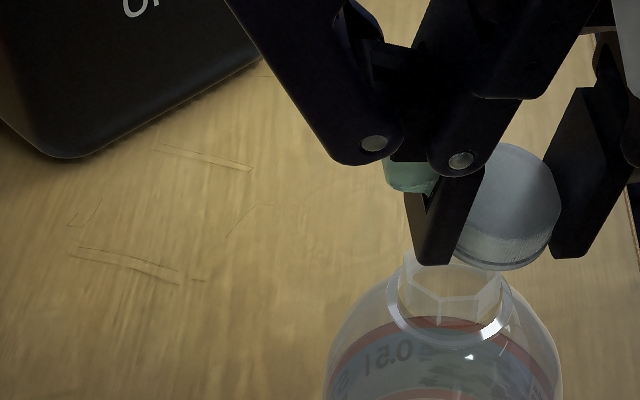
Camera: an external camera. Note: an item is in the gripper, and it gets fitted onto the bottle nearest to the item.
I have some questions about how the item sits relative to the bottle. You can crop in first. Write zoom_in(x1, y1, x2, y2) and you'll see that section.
zoom_in(330, 80, 640, 390)
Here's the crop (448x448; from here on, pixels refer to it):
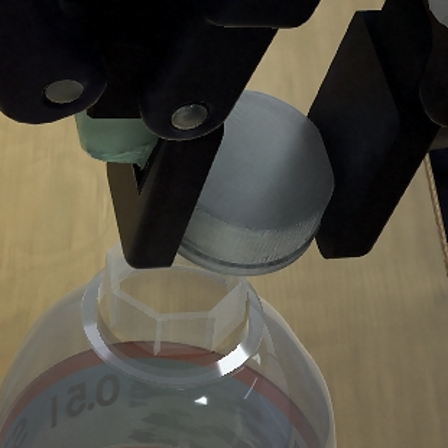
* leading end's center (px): (230, 199)
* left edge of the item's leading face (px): (142, 181)
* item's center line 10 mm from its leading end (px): (246, 164)
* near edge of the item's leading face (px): (220, 274)
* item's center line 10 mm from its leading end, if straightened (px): (235, 153)
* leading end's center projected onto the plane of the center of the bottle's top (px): (225, 240)

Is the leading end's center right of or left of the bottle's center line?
right

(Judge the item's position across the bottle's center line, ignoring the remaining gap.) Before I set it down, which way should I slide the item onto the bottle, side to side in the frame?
Left

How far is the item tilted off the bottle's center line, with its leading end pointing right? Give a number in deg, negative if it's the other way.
-10

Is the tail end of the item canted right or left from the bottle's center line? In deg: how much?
right, 10°

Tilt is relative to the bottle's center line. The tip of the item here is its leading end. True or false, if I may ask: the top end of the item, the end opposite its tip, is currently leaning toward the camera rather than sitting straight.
True

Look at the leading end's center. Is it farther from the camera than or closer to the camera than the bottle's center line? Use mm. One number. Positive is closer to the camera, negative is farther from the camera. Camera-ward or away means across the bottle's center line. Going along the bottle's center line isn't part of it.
-8

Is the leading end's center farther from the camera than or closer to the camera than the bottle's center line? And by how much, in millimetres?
farther, 8 mm
